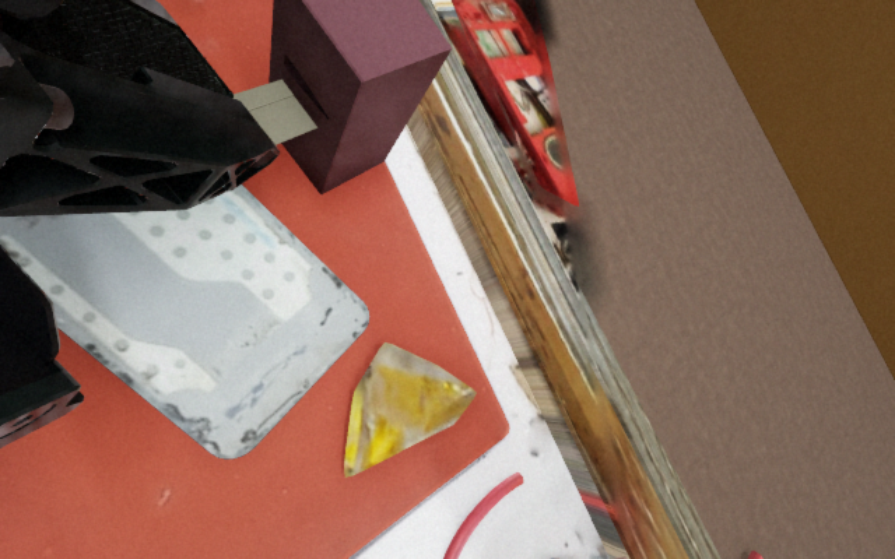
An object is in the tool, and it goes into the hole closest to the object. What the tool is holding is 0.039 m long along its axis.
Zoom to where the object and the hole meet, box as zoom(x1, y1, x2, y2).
zoom(240, 30, 400, 190)
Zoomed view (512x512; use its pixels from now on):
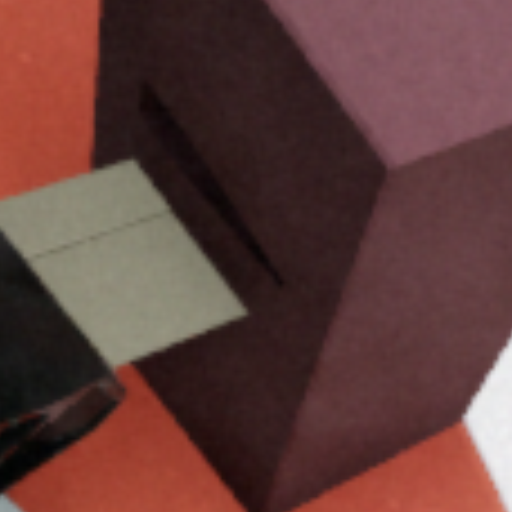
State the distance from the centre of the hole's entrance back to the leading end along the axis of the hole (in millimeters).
2 mm
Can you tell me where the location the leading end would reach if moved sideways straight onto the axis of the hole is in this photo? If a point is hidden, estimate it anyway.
(200, 196)
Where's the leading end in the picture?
(190, 238)
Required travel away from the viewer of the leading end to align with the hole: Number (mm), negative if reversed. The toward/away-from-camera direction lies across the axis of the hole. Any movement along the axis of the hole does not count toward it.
-6
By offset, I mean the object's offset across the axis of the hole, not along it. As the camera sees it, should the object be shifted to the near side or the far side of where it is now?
the near side
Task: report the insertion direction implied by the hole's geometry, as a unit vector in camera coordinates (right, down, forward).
[0.67, -0.56, 0.50]
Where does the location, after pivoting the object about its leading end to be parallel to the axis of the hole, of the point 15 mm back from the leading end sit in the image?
(62, 285)
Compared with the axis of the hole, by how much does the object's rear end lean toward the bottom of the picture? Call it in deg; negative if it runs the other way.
-0.5
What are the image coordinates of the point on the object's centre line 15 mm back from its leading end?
(62, 284)
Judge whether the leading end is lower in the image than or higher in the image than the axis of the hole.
Lower
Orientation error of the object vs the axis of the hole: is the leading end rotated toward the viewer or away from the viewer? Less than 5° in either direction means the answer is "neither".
neither
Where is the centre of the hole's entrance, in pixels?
(212, 191)
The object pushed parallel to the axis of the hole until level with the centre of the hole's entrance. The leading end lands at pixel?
(203, 233)
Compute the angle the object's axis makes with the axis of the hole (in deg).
1.0°
